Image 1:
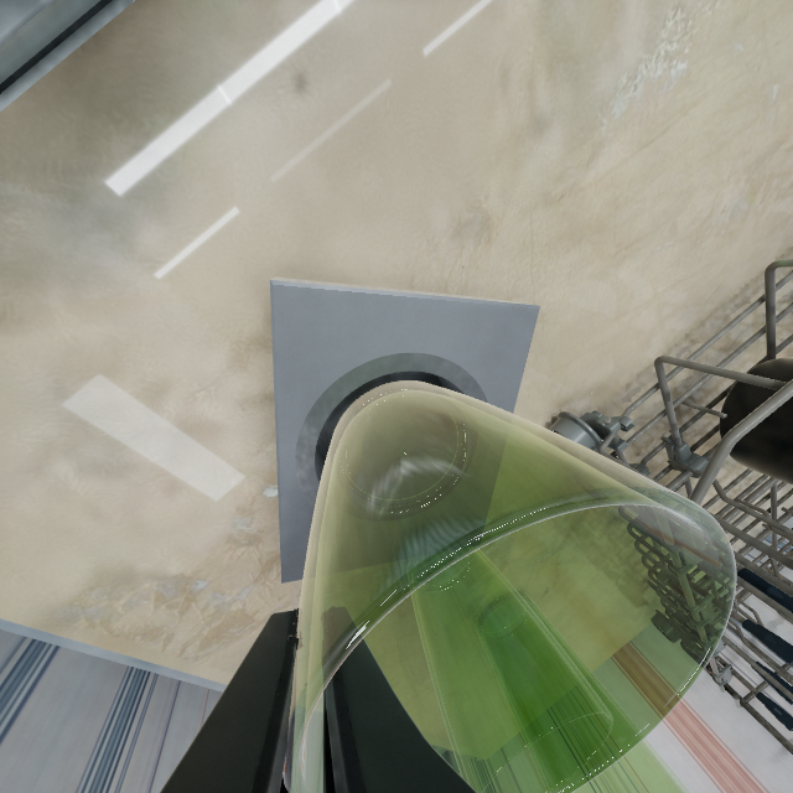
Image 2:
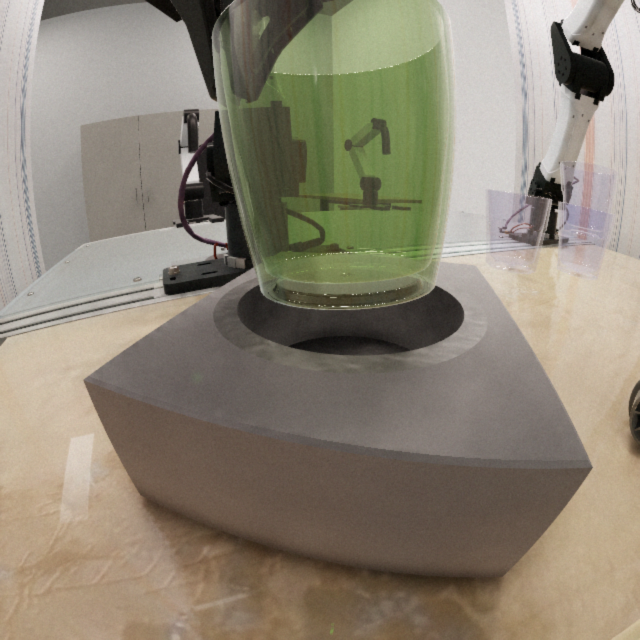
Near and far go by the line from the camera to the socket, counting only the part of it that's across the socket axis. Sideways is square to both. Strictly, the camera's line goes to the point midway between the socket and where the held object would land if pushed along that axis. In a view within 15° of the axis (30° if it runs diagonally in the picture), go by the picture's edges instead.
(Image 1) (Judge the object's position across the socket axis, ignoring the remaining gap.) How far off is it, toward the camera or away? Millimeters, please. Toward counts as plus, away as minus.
+5.3 mm

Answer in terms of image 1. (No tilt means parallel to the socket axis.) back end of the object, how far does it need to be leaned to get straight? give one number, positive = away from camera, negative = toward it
+4.2°

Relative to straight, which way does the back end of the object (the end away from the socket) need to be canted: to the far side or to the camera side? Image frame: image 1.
Far side
